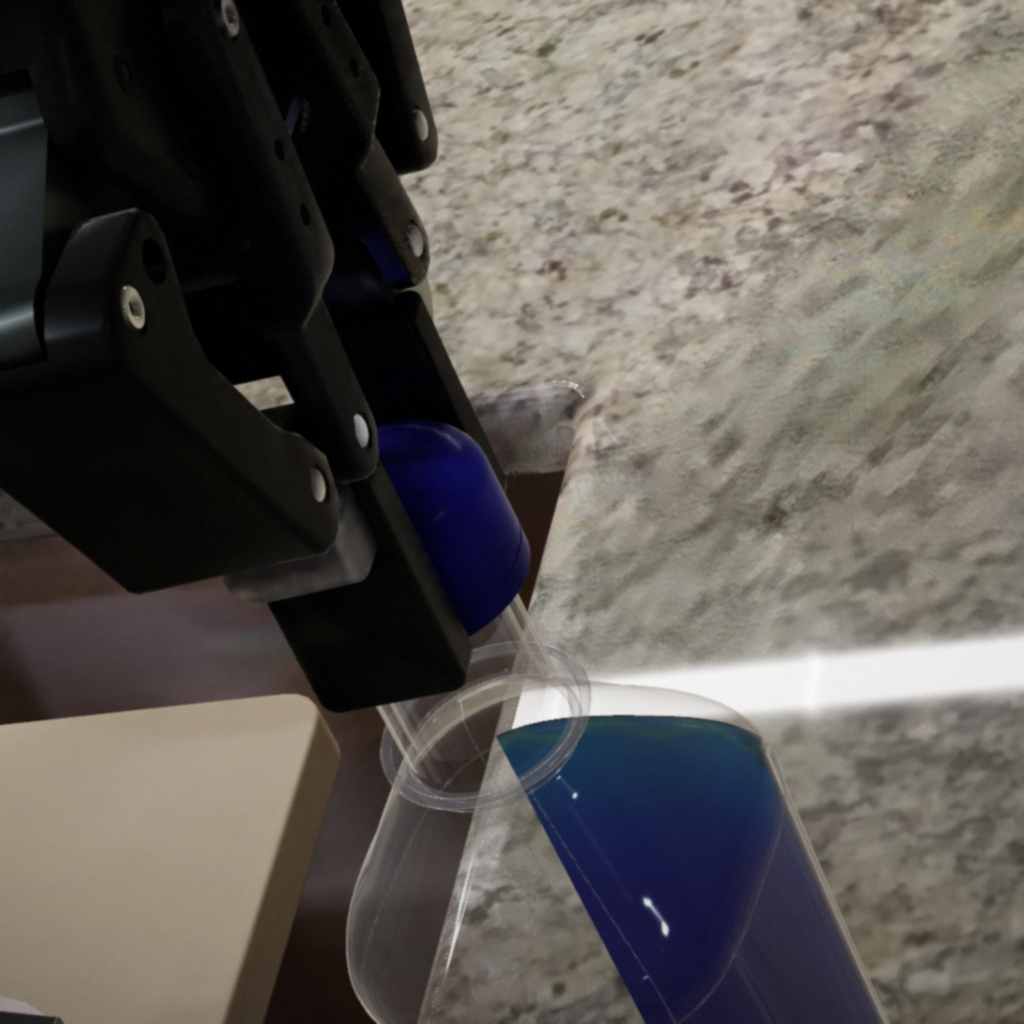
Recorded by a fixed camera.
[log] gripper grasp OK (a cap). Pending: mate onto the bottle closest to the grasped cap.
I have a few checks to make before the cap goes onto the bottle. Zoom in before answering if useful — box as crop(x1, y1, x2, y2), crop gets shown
crop(230, 390, 640, 800)
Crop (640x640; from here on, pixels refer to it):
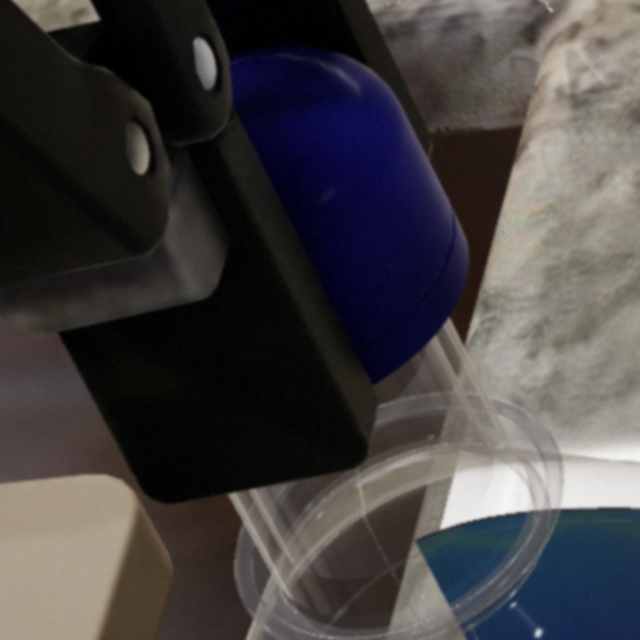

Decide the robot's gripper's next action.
Tilt the cap's upper end 3° toward the viewer, pivoting on its leading end. Shift the cap 1.7 mm to the left and 1.3 mm away from the viewer. Then guide it straight on.
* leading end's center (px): [308, 307]
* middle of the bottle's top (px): [316, 363]
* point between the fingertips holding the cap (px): [298, 332]
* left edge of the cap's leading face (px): [154, 382]
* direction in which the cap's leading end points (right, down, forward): [0.34, 0.75, 0.57]
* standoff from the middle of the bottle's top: 7.2 mm
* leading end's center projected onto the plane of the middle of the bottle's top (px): [337, 363]
